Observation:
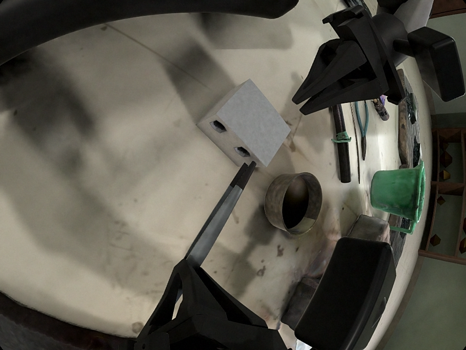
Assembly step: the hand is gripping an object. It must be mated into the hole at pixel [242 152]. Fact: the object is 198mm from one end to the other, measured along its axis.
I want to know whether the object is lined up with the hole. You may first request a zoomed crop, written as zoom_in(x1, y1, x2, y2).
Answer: zoom_in(210, 130, 310, 230)
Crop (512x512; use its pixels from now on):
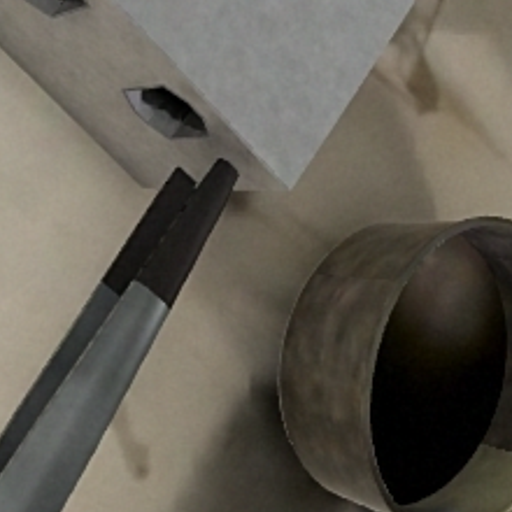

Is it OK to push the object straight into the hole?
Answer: Not yet. Tilt the object's tail end 5 deg left and 6 deg to the far side, pivoting on its leading end. Move the object 13 mm left and 2 mm to the near side. Then slide it straight in.

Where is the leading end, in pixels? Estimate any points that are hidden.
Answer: (207, 170)

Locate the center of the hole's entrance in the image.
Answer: (167, 113)

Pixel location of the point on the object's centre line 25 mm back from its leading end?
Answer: (147, 274)

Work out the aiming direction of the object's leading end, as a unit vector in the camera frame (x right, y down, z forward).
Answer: [0.48, -0.79, 0.38]

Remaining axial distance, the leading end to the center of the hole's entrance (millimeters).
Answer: 4 mm

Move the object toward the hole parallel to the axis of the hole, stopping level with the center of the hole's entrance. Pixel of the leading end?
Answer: (218, 155)

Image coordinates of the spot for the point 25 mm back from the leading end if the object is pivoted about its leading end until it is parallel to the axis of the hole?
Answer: (134, 271)

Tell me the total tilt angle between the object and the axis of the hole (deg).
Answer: 8
